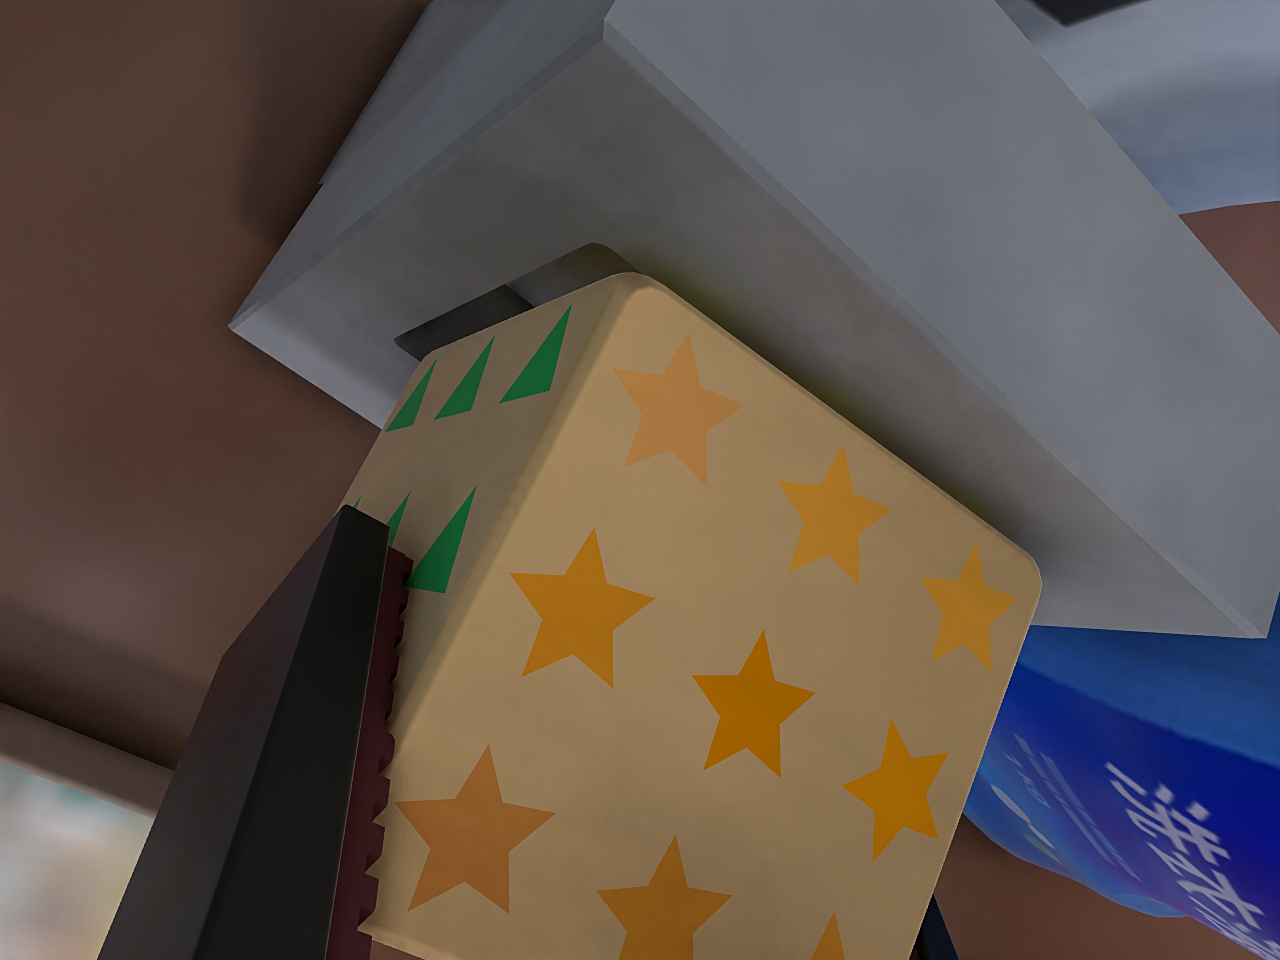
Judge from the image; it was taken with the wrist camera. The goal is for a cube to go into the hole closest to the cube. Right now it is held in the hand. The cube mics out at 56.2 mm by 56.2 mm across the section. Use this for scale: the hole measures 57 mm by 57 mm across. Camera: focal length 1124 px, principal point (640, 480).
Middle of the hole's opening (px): (658, 436)
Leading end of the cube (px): (709, 446)
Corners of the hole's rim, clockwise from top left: (389, 340), (598, 238), (978, 551), (692, 552)
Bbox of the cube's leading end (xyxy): [425, 255, 1058, 567]
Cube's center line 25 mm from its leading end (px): (616, 645)
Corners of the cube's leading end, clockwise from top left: (425, 348), (636, 255), (1058, 567), (750, 554)
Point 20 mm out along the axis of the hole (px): (587, 577)
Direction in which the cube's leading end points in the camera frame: [0.42, -0.87, 0.26]
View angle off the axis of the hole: 69°
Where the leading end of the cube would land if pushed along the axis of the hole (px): (717, 429)
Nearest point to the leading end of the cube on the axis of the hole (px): (650, 452)
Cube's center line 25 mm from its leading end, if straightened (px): (614, 641)
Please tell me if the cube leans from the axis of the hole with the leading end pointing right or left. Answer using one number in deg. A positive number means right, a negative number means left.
-1
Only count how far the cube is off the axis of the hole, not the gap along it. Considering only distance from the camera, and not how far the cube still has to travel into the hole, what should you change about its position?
Move it farther from the camera
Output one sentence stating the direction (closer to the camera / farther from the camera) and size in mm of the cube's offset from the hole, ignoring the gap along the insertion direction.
The cube is 10.2 mm closer to the camera.
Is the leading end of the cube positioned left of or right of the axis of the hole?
Right
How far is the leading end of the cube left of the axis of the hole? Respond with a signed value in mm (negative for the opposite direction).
-6.0
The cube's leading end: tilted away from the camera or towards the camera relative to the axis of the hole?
Towards
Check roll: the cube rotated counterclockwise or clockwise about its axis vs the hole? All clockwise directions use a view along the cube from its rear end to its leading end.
Counterclockwise
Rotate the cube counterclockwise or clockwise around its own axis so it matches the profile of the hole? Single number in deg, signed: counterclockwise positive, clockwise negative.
-2
